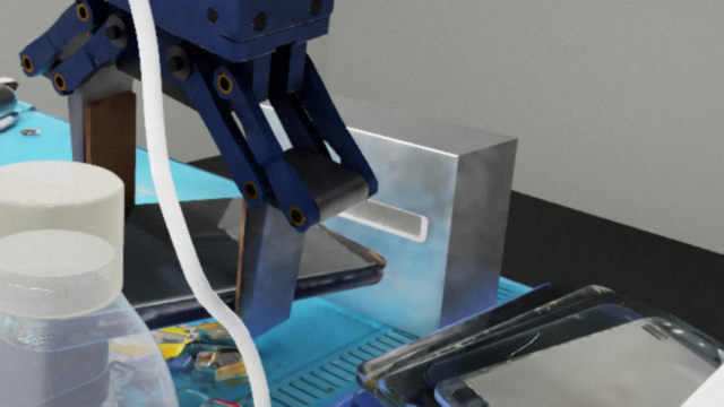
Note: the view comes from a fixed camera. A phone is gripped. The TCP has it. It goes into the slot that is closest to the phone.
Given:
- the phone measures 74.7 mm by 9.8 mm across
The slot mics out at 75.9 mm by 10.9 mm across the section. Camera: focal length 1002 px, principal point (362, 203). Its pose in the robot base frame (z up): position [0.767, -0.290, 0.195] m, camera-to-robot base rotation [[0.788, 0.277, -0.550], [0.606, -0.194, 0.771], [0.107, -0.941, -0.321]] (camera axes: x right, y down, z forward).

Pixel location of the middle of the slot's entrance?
(350, 206)
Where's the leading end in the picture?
(326, 237)
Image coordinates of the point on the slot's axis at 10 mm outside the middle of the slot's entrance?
(336, 211)
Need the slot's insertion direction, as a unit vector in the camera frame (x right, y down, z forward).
[0.61, -0.19, 0.77]
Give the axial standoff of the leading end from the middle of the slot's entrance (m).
0.0207
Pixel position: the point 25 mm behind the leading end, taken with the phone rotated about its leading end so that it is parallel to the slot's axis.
(287, 250)
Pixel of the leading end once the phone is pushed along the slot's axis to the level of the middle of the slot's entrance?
(356, 227)
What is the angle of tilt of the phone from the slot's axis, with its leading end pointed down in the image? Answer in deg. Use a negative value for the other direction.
7
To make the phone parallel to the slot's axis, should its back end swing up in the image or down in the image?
down
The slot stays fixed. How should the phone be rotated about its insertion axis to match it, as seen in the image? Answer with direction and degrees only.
counterclockwise 8 degrees
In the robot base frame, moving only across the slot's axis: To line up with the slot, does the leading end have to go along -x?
yes
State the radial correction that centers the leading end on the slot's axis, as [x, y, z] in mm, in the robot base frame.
[-4.5, 0.0, 8.1]
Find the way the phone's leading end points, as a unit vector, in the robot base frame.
[-0.01, 0.99, -0.15]
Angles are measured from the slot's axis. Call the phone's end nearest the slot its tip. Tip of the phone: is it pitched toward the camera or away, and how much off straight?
Away, 5°
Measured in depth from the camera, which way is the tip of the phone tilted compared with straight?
Away from the camera
